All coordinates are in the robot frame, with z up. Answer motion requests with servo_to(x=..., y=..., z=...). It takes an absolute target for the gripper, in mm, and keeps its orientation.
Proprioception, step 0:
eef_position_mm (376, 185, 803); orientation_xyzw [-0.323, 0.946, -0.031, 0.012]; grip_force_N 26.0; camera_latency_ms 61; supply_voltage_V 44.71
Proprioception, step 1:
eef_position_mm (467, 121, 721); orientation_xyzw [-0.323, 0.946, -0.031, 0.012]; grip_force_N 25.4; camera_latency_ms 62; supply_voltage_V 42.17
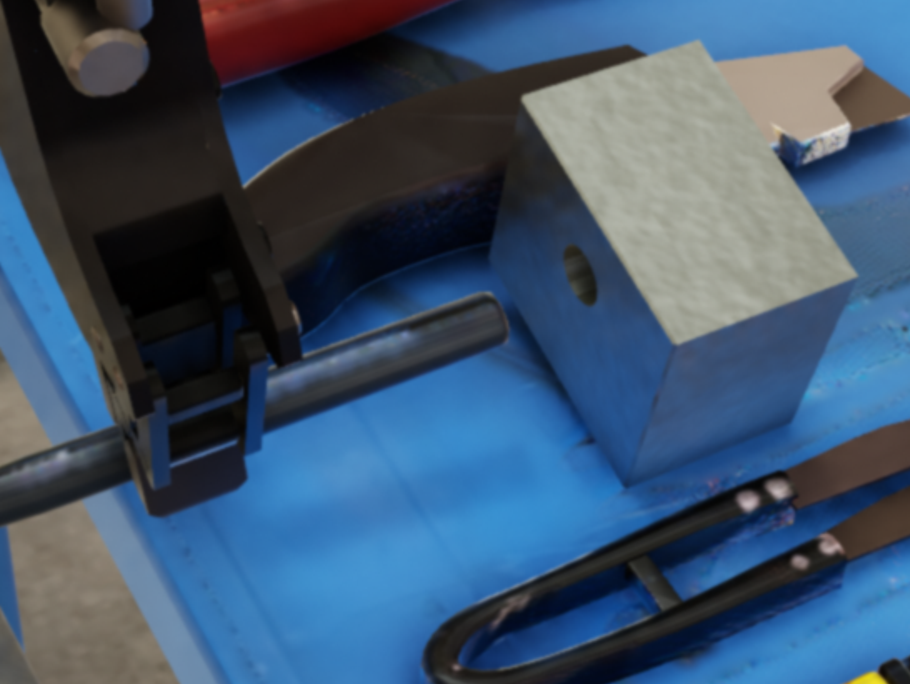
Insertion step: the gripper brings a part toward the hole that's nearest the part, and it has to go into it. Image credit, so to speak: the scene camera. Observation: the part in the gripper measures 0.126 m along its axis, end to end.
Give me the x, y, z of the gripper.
(467, 121, 721)
